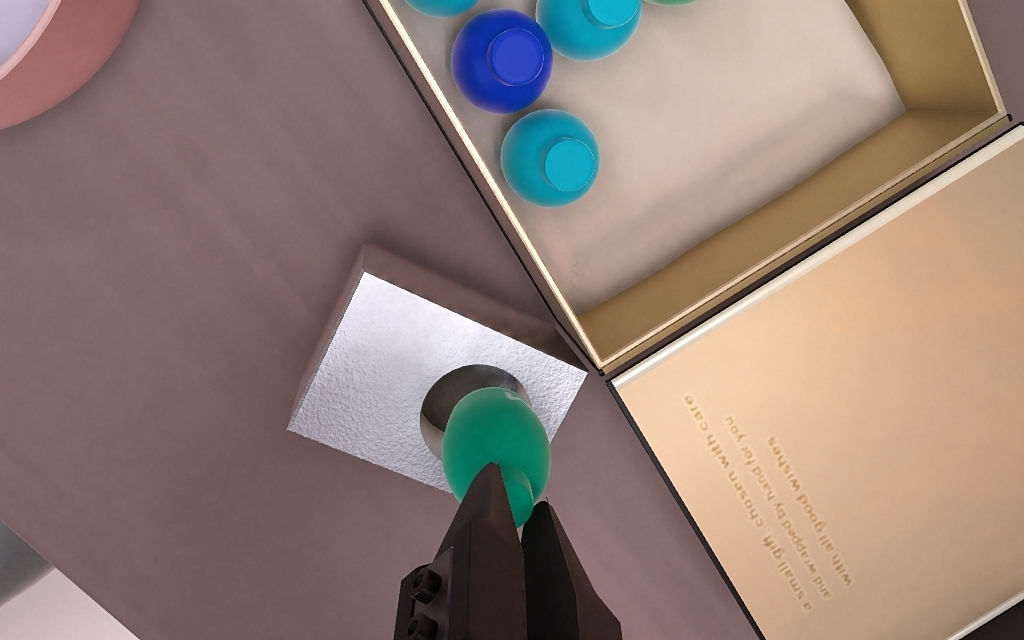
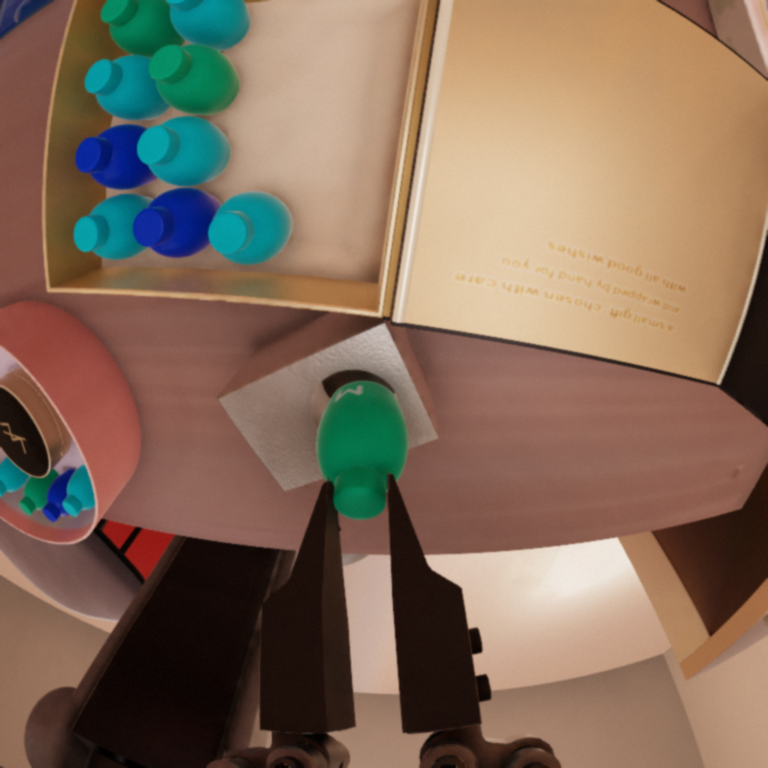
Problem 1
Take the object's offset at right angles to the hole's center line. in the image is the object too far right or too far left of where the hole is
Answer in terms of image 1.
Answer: too far right
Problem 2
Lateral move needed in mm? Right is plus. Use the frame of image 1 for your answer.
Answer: -3 mm
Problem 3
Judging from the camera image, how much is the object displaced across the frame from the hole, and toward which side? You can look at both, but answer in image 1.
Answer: 3 mm toward the right
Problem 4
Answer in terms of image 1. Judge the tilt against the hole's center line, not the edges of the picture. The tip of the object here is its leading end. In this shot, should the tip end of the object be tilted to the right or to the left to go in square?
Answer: It should be tilted to the left.
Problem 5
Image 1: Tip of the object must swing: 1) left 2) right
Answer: 1
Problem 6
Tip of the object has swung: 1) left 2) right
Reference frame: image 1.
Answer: 2
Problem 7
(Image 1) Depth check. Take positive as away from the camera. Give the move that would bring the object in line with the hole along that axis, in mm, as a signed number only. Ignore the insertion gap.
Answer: -2
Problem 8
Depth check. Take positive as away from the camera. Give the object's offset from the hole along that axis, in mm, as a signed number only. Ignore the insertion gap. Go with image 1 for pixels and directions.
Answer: +2
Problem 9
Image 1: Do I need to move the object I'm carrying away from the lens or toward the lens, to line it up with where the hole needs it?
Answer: I need to move it toward the lens.
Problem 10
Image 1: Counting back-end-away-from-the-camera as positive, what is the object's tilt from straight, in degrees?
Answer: 3 degrees
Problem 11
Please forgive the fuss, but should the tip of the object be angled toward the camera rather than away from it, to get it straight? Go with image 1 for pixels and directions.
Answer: No
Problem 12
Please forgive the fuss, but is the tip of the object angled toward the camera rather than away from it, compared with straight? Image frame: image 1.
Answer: Yes
